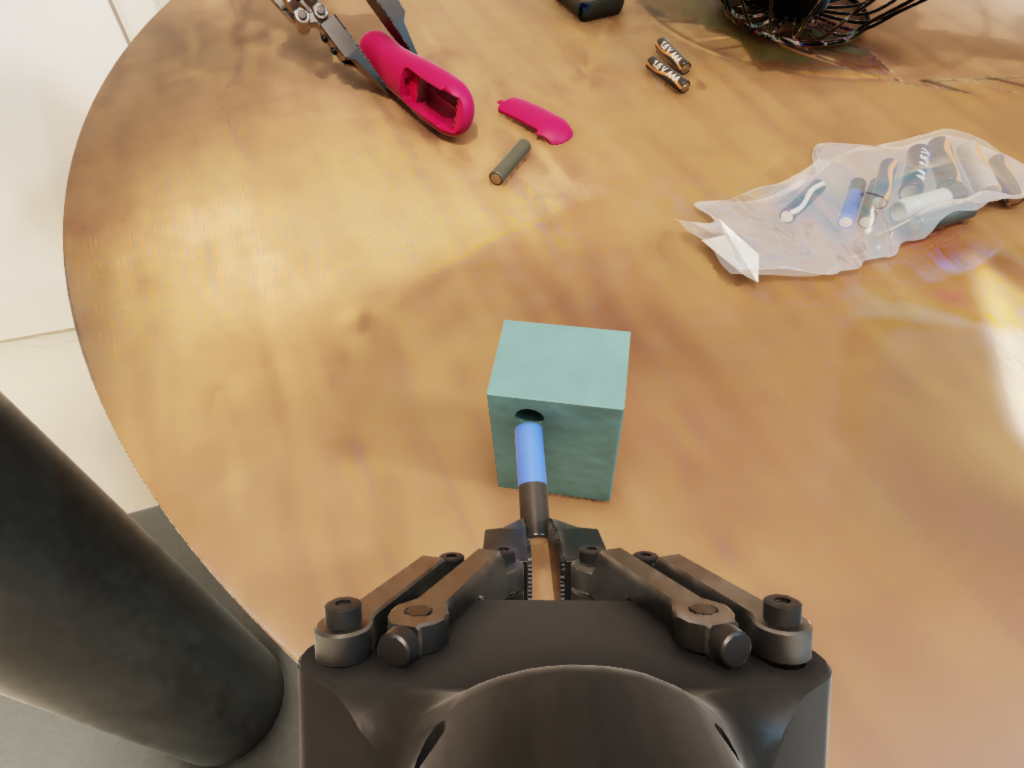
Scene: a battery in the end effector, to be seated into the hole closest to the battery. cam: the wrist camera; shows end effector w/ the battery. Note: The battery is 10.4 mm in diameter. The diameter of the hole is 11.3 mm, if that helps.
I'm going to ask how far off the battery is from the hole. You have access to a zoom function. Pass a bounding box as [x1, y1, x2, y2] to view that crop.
[440, 380, 610, 550]
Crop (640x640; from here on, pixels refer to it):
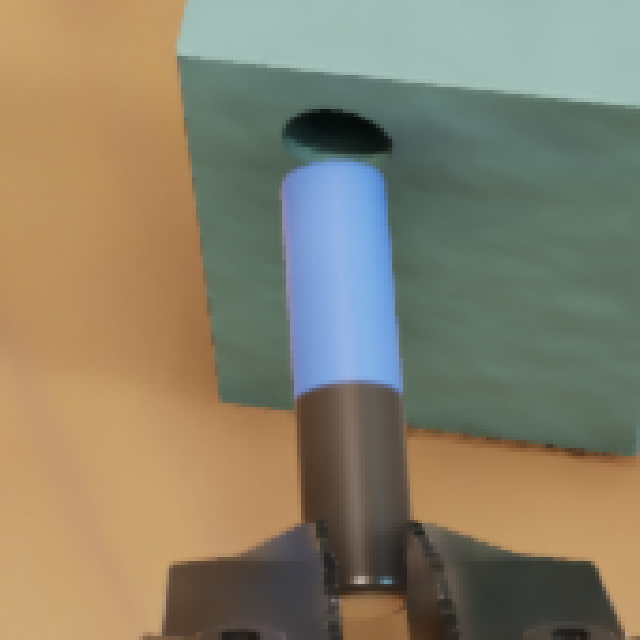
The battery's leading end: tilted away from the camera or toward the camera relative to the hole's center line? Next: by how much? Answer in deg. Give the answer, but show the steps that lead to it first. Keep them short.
If it were straight, the battery would be seen about 57° from end-on
It's seen about 64° from end-on
Its tail end leans 64 - 57 = 7° away from the camera, so its leading end points toward the camera
So: toward, 7°
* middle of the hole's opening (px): [337, 142]
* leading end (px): [331, 171]
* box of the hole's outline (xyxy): [282, 109, 392, 174]
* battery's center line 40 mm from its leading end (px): [360, 560]
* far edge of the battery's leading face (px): [326, 194]
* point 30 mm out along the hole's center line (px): [288, 402]
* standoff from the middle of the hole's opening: 3.5 mm
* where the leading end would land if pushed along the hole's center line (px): [337, 143]
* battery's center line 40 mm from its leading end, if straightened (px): [264, 534]
